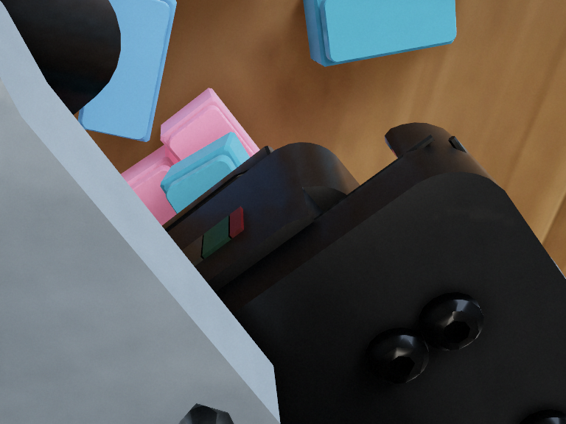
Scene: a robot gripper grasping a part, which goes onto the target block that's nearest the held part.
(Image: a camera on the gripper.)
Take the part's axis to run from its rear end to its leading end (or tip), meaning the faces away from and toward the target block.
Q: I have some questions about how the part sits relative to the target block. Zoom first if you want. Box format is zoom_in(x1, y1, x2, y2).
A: zoom_in(40, 0, 360, 320)
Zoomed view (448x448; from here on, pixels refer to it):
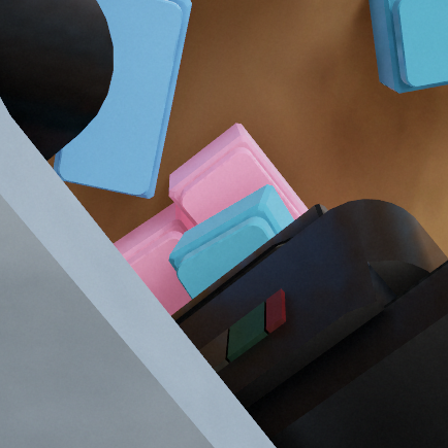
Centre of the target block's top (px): (267, 243)
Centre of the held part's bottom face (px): (281, 294)
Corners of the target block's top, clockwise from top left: (174, 200), (244, 145), (354, 284), (288, 333)
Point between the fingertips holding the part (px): (278, 307)
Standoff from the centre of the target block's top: 13 mm
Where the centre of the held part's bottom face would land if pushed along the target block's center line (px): (274, 273)

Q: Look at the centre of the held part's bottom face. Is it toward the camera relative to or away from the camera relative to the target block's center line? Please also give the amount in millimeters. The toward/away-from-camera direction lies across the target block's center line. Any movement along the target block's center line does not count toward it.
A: 7 mm away

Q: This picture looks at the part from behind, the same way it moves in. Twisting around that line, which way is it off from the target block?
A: Clockwise.

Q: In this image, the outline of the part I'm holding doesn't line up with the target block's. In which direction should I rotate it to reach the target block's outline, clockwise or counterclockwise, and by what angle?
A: Counterclockwise, 6°.

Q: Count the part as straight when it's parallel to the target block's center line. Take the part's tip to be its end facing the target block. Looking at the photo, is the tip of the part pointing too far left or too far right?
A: It's pointing too far right.

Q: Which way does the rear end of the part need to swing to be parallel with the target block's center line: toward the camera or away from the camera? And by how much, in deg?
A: 4° away

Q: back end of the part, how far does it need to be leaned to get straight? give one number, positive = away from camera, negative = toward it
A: +4°
